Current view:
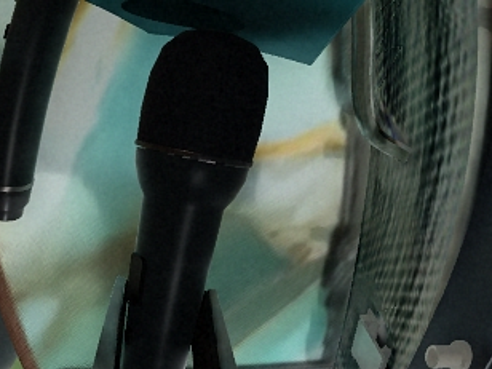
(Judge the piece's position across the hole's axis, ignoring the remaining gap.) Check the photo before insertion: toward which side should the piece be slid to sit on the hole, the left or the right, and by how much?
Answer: The left, 16.6 mm

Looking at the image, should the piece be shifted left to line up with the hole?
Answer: Yes

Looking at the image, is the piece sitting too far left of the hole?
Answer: No

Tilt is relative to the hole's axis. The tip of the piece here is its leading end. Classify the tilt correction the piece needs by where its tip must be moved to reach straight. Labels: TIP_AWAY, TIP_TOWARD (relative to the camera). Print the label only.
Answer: TIP_TOWARD
